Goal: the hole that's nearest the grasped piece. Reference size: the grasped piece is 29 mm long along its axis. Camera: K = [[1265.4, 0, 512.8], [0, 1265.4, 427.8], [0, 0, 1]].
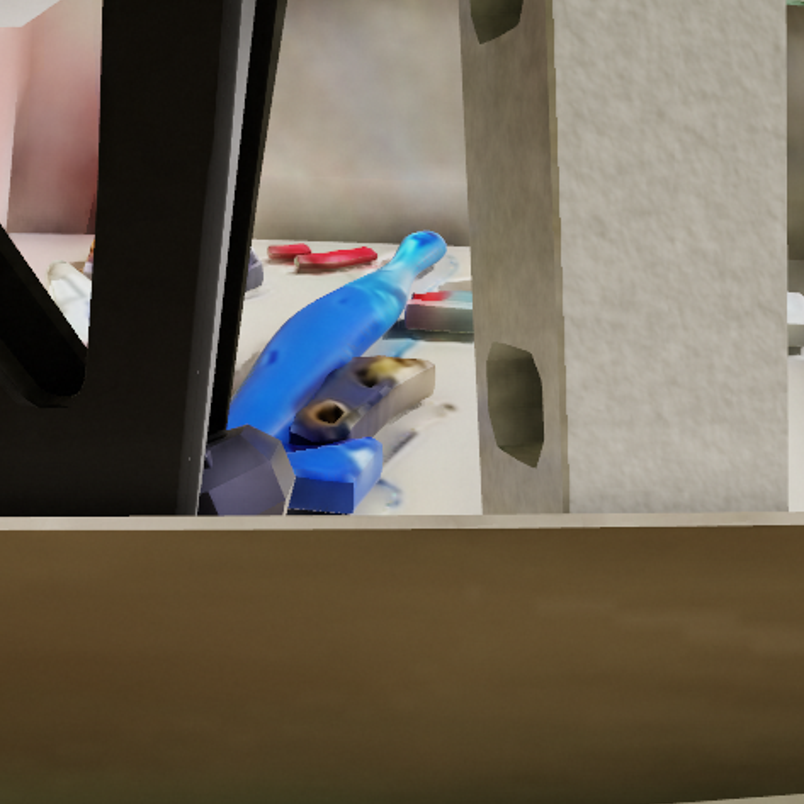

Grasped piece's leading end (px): x=283, y=469
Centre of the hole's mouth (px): x=513, y=402
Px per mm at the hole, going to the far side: 2.7
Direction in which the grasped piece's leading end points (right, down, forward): [0.94, -0.35, 0.01]
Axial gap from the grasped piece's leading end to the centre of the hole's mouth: 25 mm
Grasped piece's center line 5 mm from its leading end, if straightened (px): x=230, y=474
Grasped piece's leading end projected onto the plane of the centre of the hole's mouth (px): x=523, y=445
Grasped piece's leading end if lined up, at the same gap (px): x=276, y=423
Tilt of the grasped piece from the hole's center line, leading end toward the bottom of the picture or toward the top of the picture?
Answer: Up
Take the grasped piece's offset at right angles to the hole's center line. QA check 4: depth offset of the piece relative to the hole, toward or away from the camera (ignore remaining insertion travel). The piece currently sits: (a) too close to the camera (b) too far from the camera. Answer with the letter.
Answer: a
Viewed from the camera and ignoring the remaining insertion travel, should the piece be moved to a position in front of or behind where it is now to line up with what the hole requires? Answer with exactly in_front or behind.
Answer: behind
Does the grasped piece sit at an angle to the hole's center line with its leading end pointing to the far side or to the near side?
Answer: Near side
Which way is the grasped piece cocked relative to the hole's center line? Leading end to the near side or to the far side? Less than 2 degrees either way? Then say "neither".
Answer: Near side
